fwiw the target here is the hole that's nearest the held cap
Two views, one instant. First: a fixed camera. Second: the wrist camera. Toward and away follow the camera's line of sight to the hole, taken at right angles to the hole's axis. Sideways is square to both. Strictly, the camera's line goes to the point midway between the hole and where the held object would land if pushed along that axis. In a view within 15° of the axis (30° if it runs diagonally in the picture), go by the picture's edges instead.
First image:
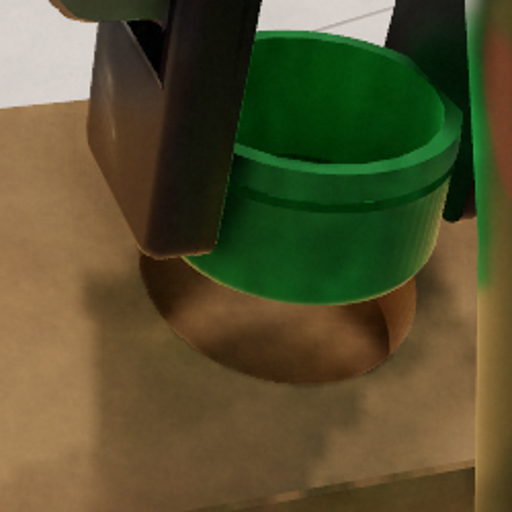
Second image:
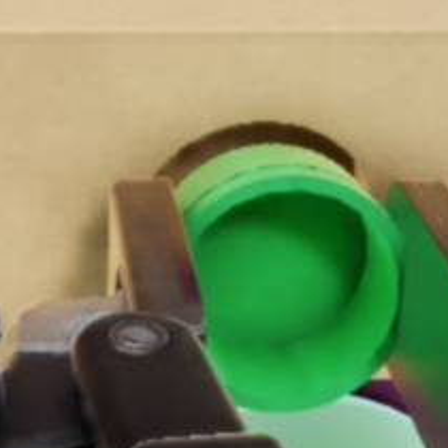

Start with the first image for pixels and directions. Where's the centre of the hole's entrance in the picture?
[278, 267]
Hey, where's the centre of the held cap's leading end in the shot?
[293, 232]
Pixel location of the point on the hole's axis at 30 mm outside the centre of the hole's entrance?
[354, 69]
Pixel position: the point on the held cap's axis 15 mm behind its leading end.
[312, 109]
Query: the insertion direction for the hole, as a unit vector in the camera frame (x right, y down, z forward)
[-0.13, 0.64, 0.76]
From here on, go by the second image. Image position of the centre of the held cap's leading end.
[262, 250]
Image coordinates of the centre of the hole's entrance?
[253, 223]
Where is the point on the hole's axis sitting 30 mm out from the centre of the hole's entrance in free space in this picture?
[295, 375]
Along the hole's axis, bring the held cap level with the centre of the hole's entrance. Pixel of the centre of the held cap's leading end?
[254, 223]
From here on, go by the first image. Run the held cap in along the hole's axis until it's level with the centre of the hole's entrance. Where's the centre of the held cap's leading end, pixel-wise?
[279, 267]
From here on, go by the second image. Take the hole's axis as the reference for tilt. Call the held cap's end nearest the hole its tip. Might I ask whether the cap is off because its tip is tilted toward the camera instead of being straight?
No
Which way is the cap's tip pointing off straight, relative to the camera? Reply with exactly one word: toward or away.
away
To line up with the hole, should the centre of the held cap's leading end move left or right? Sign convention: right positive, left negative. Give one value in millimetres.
-0.2
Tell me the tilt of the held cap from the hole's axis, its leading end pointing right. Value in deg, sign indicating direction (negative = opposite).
-4
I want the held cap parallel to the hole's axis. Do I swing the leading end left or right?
Right
